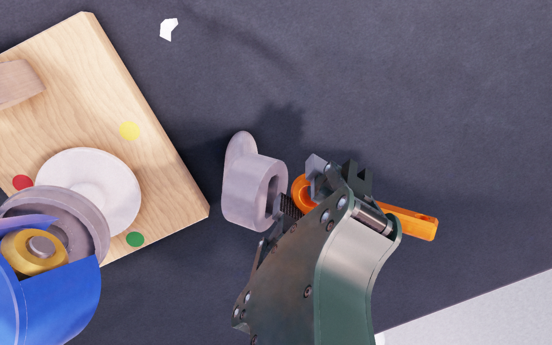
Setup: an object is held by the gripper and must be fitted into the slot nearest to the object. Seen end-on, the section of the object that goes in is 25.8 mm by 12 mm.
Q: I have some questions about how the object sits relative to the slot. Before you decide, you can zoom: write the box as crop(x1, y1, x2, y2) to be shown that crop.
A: crop(200, 40, 430, 270)
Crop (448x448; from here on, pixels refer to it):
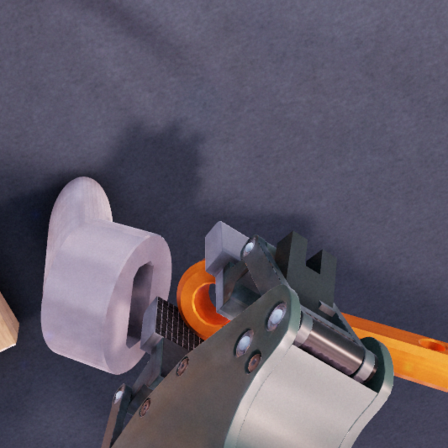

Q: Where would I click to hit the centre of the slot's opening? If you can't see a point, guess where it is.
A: (139, 305)

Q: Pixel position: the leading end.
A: (182, 287)

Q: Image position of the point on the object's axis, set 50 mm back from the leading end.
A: (343, 335)

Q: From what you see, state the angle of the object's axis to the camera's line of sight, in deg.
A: 69 deg

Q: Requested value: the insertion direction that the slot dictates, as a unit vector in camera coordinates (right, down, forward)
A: [-0.88, -0.26, 0.39]

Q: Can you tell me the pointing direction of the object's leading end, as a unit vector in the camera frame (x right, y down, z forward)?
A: [-0.88, -0.25, 0.41]

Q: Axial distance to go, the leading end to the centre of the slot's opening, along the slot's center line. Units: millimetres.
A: 10 mm

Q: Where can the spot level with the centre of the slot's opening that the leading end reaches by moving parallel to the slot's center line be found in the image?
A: (153, 278)

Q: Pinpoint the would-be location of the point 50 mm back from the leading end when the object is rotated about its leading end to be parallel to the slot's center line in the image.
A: (343, 336)

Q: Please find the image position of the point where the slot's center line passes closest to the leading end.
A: (168, 314)

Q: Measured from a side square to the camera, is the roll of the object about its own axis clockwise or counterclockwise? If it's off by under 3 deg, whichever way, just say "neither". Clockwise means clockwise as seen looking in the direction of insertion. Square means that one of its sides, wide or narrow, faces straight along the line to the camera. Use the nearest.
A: counterclockwise

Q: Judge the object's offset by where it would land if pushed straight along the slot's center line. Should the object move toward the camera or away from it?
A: toward

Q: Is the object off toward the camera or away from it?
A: away

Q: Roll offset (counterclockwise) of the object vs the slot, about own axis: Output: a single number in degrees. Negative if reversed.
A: -2

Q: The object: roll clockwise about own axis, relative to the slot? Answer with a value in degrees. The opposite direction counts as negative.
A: 2

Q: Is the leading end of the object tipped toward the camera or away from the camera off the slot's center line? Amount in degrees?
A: away, 1 deg

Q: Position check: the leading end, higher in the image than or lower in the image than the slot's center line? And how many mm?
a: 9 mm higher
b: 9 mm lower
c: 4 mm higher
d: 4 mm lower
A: a

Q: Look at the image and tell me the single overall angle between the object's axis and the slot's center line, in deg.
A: 1 deg
